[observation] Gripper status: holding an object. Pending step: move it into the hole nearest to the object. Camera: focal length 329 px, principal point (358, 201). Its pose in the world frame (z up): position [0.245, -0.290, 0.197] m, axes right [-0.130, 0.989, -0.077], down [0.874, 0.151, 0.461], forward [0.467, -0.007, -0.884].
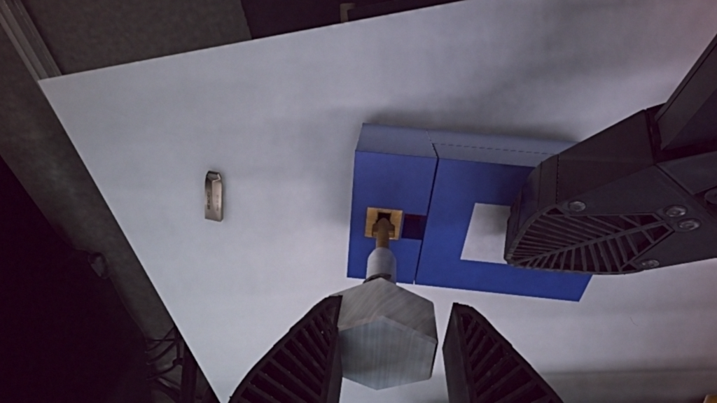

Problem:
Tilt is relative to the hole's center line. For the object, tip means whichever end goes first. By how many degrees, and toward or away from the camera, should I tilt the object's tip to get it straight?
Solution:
6 degrees, away from the camera.
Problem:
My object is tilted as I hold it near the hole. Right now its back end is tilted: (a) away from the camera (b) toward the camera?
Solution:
a
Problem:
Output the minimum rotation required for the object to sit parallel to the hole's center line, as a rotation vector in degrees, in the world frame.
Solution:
[0, -6, 0]
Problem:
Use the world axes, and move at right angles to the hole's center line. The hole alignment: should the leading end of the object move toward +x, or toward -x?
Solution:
+x
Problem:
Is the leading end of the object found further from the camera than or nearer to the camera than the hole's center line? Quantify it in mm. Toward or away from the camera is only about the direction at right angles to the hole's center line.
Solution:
nearer, 4.0 mm
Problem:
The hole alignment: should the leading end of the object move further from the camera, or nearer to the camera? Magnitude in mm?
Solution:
further, 4.0 mm
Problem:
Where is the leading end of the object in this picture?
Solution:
(383, 220)
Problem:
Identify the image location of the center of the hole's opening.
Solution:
(383, 224)
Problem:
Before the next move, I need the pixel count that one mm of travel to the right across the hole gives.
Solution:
2.0
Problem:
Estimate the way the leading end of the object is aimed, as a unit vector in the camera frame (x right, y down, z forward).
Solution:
[0.09, -0.56, 0.83]
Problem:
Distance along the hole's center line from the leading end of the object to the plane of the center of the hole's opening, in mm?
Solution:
2.7 mm
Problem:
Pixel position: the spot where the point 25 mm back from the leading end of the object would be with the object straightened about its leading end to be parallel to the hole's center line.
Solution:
(383, 249)
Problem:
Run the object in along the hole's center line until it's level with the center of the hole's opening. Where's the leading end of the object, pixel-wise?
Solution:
(383, 217)
